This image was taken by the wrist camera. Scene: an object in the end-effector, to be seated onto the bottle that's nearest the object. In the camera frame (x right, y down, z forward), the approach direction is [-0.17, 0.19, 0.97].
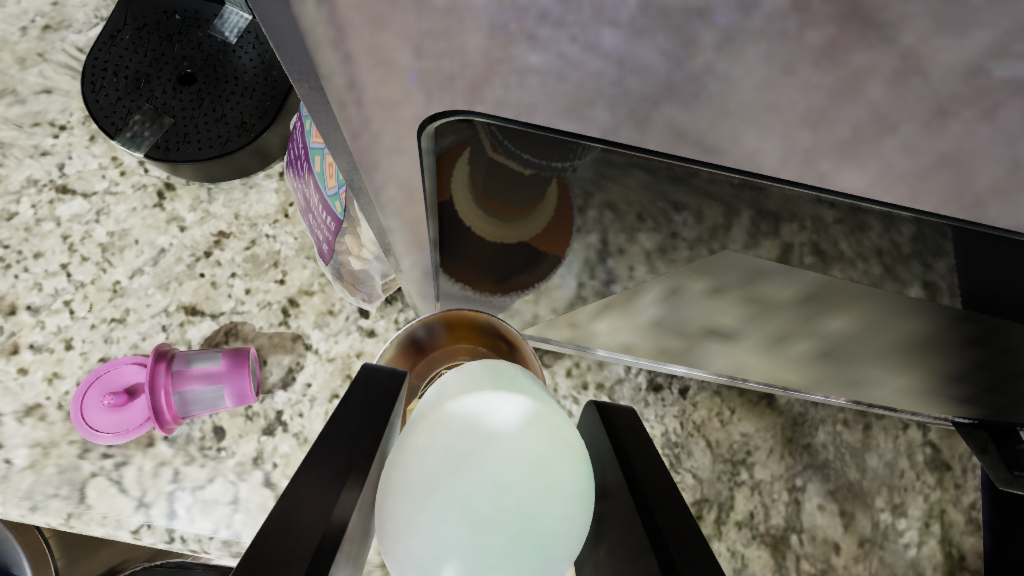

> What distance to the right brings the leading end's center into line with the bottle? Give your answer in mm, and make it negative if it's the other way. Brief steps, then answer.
Leading end at [485, 438], bottle at [466, 430]
Gap along the axis ≈ 3.9 mm
Pushed straight on, it lands at [483, 434]
Its miss has a component of 16.9 px to the right
Scale that way ≈ 4.89 px/mm
Offset = 16.9 / 4.89 = 3.5 mm
Answer: -3.5
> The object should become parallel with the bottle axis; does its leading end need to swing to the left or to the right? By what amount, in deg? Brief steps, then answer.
Leading end at [485, 438]
20 mm back along its center line: [493, 482]
If it were straight, that would be at [499, 463]
The difference has a component of 5.5 px to the left
At about 6.85 px/mm, that's 5.5 / 6.85 = 0.8 mm
Its back end leans asin(0.8 / 20) = 2° that way, so its leading end points to the right
Answer: 2 degrees left
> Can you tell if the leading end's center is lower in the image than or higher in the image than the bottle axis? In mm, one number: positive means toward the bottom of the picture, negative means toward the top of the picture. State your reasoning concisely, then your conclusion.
Leading end at [485, 438], bottle at [466, 430]
Gap along the axis ≈ 3.9 mm
Pushed straight on, it lands at [483, 434]
Its miss has a component of 4.5 px toward the bottom of the picture
Scale that way ≈ 5.15 px/mm
Offset = 4.5 / 5.15 = 0.9 mm
Answer: +0.9
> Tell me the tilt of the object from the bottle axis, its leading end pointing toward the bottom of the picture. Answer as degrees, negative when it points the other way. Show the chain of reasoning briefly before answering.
Leading end at [485, 438]
20 mm back along its center line: [493, 482]
If it were straight, that would be at [499, 463]
The difference has a component of 19.3 px toward the bottom of the picture
At about 7.4 px/mm, that's 19.3 / 7.4 = 2.6 mm
Its back end leans asin(2.6 / 20) = 7° that way, so its leading end points toward the top of the picture
Answer: -7
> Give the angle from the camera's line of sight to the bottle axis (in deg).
10
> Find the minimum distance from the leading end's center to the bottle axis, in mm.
3.6
